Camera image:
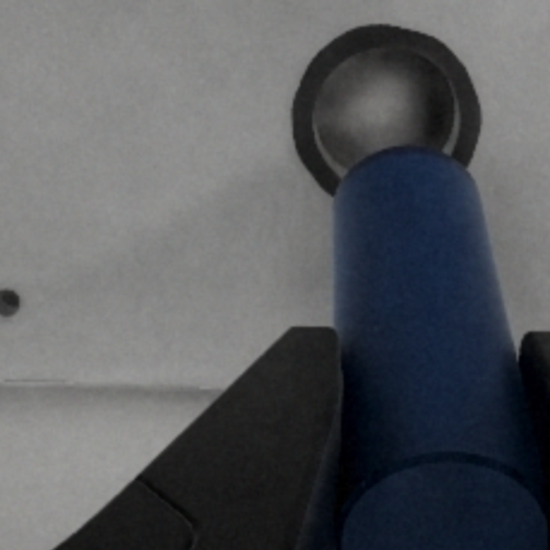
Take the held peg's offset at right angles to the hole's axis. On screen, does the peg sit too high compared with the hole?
No
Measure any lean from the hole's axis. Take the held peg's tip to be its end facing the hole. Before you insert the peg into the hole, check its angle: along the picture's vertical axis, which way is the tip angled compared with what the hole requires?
Up
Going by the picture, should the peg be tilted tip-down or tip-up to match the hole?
tip-down
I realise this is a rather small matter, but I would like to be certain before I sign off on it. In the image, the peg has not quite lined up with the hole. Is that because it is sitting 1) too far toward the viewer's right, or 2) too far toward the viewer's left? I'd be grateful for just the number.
1
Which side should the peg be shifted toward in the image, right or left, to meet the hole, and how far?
Left, 2 mm
